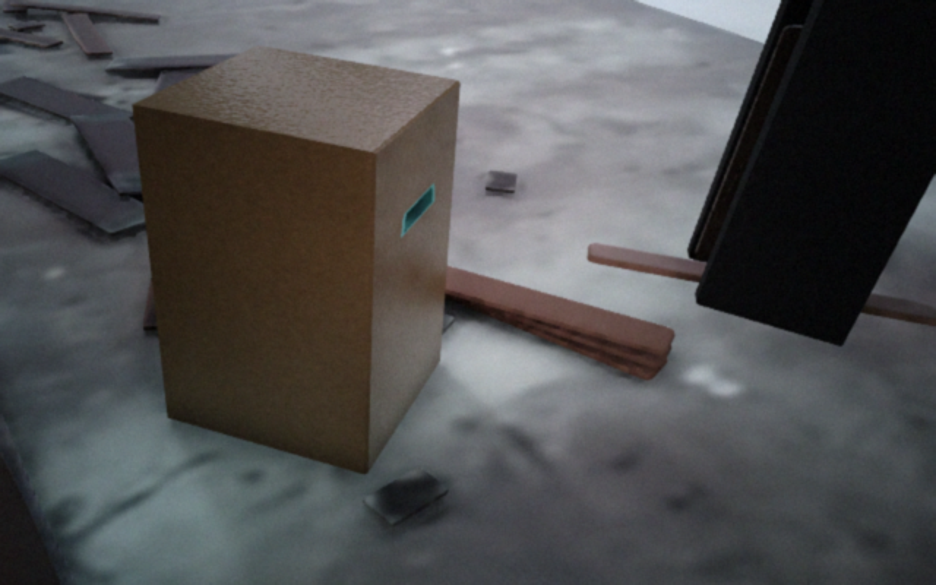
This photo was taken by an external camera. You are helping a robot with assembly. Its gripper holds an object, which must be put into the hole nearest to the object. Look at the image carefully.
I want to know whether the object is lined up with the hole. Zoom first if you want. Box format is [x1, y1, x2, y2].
[280, 0, 790, 510]
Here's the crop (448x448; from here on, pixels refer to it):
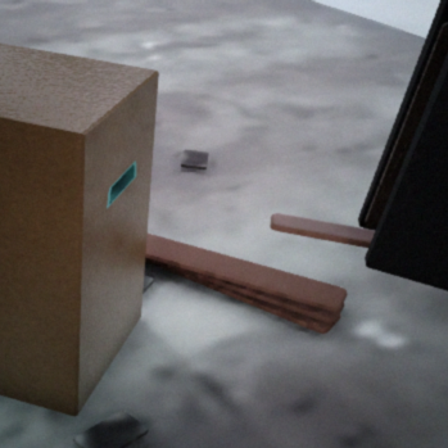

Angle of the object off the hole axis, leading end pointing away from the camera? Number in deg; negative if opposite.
-9

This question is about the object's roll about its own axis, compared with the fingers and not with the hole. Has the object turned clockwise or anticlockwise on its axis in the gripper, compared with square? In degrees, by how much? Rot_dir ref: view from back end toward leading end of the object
8 degrees clockwise

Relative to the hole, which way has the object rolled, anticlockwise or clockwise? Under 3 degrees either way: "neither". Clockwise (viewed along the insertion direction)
Clockwise

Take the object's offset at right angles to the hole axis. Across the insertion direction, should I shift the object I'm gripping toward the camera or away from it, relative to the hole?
I should shift it toward the camera.

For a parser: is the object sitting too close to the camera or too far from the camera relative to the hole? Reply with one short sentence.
It is too far from the camera.

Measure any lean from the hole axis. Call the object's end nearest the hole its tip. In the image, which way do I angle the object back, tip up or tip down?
Tip up
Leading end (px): (270, 219)
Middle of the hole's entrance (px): (122, 182)
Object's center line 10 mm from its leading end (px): (317, 228)

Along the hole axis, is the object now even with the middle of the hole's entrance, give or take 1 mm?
No
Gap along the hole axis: 31.7 mm
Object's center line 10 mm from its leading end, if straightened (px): (317, 229)
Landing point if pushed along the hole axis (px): (131, 190)
